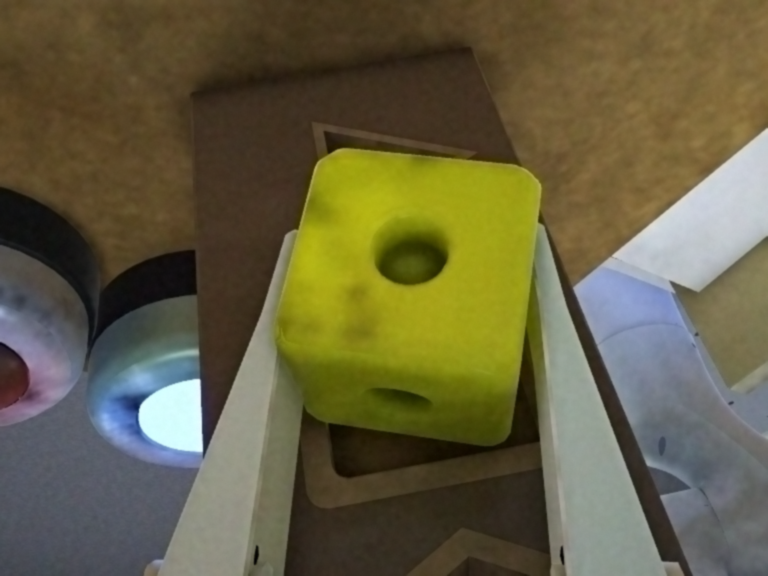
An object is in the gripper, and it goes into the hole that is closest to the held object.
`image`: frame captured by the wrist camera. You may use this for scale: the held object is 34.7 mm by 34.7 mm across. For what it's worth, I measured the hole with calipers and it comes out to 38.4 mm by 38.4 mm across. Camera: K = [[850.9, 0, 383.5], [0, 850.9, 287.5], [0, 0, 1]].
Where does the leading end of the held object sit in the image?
[421, 345]

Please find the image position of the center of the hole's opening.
[423, 368]

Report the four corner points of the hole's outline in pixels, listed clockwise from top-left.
[308, 307], [498, 273], [555, 438], [333, 481]

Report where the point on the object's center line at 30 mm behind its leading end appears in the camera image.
[411, 263]

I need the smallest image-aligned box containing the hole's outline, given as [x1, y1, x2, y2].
[308, 273, 555, 481]

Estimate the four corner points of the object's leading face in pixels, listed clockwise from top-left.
[346, 251], [527, 272], [505, 451], [307, 422]

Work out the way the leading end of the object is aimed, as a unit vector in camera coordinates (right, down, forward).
[0.08, 0.46, 0.89]

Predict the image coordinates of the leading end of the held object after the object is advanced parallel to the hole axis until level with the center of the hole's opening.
[422, 367]

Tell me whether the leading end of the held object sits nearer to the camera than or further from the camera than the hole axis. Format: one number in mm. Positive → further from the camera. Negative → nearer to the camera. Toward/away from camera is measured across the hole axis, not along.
0

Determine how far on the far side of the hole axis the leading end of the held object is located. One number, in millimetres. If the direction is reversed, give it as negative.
0

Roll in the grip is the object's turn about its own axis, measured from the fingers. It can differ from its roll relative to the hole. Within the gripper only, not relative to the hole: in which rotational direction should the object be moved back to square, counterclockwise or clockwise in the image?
Counterclockwise

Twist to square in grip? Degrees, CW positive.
-9°

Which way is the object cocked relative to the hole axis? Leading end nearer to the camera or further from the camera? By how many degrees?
Further, 13°

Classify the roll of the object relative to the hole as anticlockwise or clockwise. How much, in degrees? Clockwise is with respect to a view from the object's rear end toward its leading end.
Clockwise, 21°

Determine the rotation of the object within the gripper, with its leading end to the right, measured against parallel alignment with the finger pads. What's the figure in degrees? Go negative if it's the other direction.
-1
